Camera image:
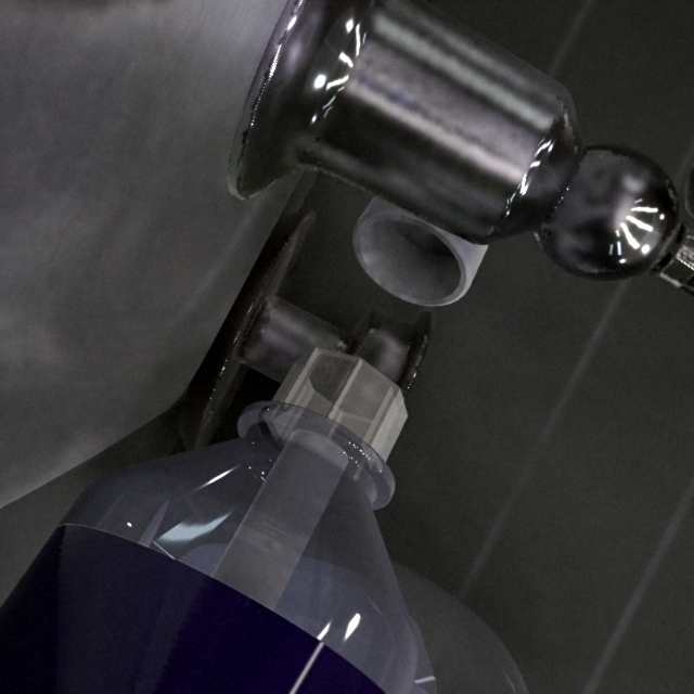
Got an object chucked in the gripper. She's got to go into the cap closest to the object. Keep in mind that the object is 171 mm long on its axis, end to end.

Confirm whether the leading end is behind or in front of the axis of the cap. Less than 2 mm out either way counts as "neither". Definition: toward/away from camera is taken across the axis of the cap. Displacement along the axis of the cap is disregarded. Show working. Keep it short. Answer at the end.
Leading end at (351, 388), cap at (409, 261)
Gap along the axis ≈ 34.5 mm
Pushed straight in, it lands at (437, 232)
Its miss has a component of 38.8 px toward the viewer
Scale that way ≈ 3.65 px/mm
Offset = 38.8 / 3.65 = 10.6 mm
Answer: In front
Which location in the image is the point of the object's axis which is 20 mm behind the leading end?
(289, 502)
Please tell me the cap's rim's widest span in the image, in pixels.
108
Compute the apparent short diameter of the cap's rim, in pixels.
68
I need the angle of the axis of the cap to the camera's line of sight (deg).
52
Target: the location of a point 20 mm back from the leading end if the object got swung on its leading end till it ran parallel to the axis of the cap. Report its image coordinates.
(288, 502)
